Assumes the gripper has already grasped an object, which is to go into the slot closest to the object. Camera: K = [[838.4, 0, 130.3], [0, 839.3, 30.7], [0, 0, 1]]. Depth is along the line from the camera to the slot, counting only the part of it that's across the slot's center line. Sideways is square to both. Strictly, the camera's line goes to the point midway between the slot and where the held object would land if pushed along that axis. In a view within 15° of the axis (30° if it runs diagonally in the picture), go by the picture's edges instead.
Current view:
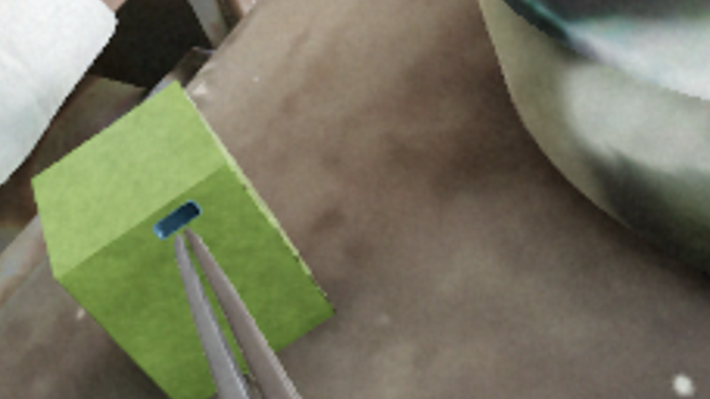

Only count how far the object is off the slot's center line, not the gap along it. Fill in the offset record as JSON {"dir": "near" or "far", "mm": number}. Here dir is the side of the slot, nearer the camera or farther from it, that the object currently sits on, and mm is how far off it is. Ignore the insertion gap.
{"dir": "near", "mm": 2.1}

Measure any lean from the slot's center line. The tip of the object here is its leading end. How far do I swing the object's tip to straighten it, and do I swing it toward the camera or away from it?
4°, away from the camera

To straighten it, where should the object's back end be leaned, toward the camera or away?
It should be leaned toward the camera.

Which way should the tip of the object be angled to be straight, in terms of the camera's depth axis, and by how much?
Away from the camera, 4°
